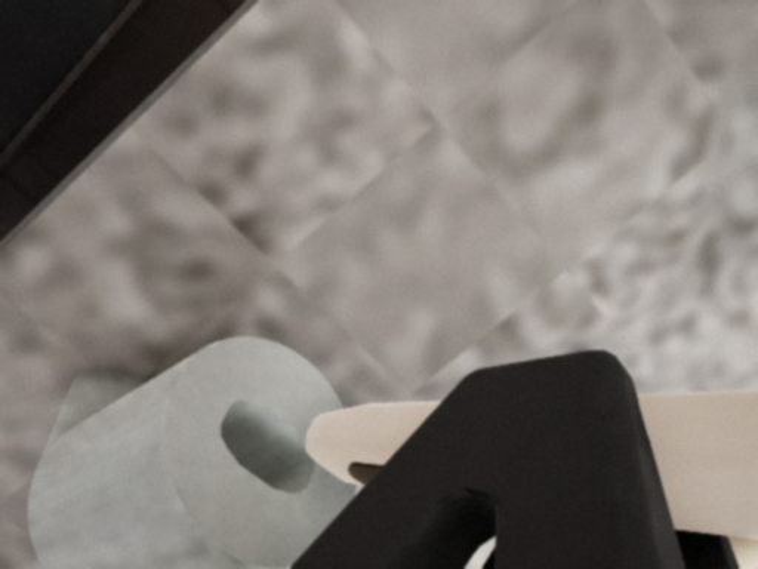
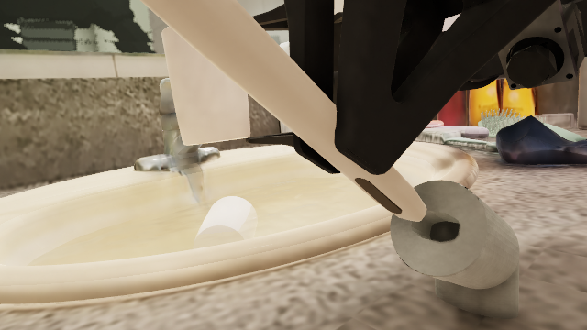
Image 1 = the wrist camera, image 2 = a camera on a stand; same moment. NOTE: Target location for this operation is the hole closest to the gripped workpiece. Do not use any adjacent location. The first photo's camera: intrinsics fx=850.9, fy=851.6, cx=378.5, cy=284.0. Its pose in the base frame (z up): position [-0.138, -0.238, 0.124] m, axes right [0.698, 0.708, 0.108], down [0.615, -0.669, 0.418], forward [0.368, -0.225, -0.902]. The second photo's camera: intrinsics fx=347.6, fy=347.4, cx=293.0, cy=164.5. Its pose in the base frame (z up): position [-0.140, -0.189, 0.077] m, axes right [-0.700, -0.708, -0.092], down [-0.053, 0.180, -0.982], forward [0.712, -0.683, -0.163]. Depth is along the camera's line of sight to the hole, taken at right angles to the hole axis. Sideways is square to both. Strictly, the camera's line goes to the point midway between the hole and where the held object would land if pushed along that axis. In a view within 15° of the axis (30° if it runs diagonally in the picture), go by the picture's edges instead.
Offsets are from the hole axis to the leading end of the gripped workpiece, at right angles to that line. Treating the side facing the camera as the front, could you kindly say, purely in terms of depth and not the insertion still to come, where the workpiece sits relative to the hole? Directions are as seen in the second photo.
Behind it
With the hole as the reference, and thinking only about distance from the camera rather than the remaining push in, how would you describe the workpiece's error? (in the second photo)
Further from the camera than the target
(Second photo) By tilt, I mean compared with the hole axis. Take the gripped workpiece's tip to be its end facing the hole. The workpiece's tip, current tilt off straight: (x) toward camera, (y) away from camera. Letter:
x
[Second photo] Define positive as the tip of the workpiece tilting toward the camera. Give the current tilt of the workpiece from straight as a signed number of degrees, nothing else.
12.3
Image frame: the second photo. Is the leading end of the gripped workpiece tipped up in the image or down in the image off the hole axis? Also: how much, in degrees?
Down, 9.7°
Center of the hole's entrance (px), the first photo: [269, 446]
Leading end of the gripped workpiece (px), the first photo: [319, 447]
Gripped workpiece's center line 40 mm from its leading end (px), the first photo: [636, 460]
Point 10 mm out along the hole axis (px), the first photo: [321, 424]
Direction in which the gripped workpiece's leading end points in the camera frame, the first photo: [-0.69, 0.11, 0.72]
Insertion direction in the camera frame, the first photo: [-0.67, 0.37, 0.64]
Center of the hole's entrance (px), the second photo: [434, 225]
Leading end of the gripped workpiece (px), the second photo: [416, 216]
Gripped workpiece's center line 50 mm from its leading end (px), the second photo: [296, 104]
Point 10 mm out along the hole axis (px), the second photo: [419, 217]
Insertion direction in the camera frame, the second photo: [0.66, 0.33, 0.67]
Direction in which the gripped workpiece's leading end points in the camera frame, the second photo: [0.68, 0.54, 0.50]
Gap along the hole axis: 7.1 mm
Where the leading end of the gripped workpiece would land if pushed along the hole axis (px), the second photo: [426, 222]
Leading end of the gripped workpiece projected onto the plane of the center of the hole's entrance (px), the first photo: [282, 462]
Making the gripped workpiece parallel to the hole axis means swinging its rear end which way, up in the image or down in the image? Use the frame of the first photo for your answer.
Up
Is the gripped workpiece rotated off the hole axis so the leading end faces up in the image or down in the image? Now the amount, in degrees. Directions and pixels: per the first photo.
Up, 14.8°
